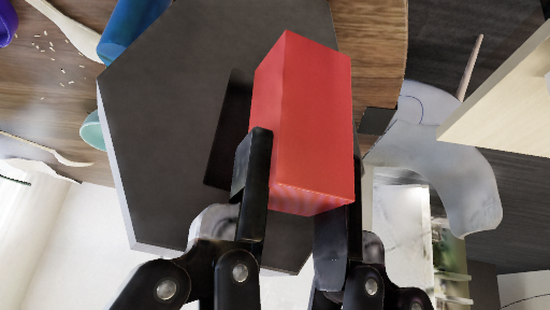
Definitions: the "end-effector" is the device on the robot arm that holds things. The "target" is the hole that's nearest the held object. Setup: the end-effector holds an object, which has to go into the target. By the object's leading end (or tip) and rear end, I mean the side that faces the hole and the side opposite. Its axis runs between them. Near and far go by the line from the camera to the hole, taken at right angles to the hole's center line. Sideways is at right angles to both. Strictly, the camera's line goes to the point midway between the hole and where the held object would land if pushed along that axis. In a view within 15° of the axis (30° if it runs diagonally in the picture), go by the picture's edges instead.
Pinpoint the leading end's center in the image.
(280, 140)

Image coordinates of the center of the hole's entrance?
(250, 131)

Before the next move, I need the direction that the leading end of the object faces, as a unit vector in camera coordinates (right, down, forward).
[-0.45, 0.33, 0.83]

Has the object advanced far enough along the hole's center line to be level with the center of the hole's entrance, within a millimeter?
No

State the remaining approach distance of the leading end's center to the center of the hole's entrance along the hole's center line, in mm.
20 mm

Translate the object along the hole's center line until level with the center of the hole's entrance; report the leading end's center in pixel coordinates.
(261, 155)

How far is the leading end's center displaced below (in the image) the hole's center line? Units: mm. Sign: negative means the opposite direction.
+12

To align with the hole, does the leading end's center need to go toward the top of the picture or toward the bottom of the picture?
Up

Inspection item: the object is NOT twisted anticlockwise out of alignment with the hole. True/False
False

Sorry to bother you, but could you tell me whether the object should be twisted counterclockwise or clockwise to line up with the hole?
Clockwise

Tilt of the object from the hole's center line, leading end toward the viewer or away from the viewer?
Toward

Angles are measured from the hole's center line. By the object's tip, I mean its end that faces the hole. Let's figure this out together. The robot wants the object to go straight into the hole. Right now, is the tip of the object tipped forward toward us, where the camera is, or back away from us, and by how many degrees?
Forward toward us, 2 degrees.
